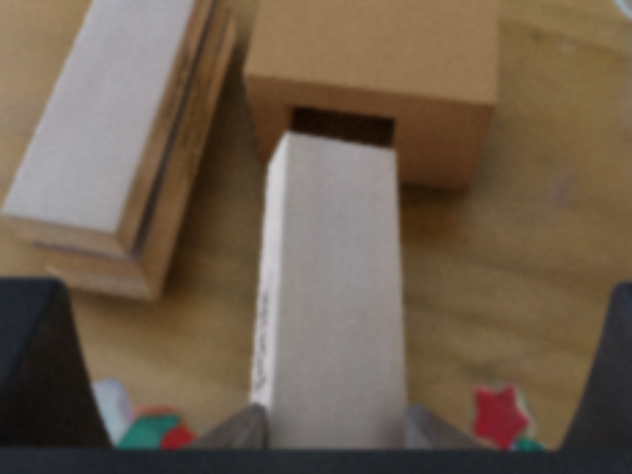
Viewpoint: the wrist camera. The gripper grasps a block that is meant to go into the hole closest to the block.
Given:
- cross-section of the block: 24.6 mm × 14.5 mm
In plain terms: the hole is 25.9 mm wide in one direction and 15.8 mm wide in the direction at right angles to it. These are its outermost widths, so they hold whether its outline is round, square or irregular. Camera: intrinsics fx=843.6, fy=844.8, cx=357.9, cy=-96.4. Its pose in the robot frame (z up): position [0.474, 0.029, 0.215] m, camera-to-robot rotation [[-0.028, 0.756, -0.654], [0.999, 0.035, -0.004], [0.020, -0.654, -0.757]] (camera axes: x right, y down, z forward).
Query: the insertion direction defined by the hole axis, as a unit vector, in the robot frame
[-1.00, 0.10, 0.00]
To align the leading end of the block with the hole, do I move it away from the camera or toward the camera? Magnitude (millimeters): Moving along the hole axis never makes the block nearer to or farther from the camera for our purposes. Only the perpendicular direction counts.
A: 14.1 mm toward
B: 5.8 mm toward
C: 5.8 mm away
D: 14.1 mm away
D
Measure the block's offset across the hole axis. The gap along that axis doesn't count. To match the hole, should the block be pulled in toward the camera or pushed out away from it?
Pushed out
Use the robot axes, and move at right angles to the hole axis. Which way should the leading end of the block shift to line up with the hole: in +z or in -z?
-z
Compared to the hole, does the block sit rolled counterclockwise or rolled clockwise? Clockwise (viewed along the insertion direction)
clockwise
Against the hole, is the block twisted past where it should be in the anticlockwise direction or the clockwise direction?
clockwise
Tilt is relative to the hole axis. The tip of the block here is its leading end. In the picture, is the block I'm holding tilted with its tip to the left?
Yes
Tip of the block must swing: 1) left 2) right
2
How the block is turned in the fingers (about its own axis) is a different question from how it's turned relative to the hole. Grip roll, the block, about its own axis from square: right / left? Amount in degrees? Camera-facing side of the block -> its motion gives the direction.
right, 18°
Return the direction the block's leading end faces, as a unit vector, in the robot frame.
[-0.99, -0.03, -0.10]
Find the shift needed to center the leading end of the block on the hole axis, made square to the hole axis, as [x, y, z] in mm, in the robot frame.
[0.0, -0.1, -14.1]
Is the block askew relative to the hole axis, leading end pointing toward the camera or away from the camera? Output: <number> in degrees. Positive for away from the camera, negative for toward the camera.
6
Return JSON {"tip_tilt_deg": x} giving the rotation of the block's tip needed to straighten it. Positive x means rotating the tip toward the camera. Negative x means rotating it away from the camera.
{"tip_tilt_deg": 6}
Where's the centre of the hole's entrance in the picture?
[340, 126]
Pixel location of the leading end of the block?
[331, 156]
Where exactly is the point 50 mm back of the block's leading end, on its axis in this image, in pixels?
[327, 419]
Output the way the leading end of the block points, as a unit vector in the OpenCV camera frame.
[-0.01, -0.69, 0.72]
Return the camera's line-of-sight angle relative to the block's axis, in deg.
60°
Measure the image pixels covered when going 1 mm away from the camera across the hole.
1.9
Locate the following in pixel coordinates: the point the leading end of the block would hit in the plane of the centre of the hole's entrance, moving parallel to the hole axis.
[340, 98]
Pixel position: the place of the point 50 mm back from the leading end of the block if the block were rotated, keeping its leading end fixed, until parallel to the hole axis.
[289, 423]
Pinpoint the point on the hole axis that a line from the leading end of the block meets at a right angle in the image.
[331, 183]
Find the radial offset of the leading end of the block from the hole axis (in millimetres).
14.1 mm
